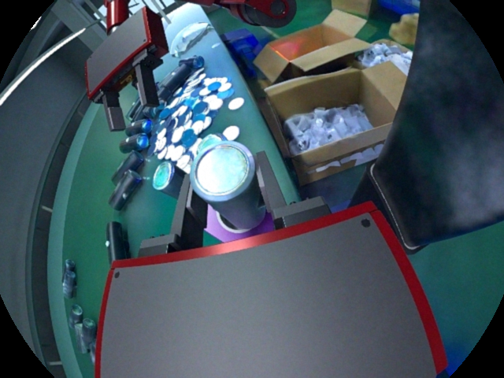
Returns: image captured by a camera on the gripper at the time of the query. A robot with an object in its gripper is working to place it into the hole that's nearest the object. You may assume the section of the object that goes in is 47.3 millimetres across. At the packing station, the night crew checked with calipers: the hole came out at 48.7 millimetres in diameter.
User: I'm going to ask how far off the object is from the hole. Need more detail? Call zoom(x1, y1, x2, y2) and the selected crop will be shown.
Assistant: zoom(210, 160, 310, 260)
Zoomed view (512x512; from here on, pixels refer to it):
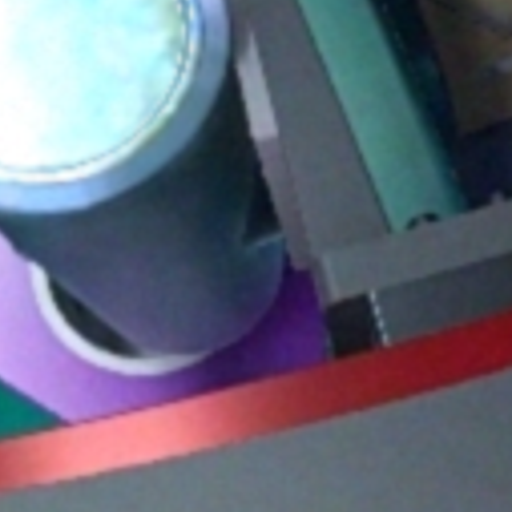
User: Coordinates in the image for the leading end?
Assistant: x=184, y=258
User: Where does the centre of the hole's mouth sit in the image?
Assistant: x=143, y=258
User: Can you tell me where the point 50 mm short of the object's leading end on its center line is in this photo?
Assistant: x=142, y=189
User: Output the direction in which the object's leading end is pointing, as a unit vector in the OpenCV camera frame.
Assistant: [0.13, 0.36, 0.92]
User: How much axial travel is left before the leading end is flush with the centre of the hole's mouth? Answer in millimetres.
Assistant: Hard to tell from nearly end-on: about 0 to 16 mm. A side view would settle it.
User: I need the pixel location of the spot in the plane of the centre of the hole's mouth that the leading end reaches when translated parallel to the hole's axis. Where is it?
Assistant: x=186, y=260
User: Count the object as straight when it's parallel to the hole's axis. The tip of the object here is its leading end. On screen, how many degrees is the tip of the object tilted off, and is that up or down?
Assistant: 6°, down
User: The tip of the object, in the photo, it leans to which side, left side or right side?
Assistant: right
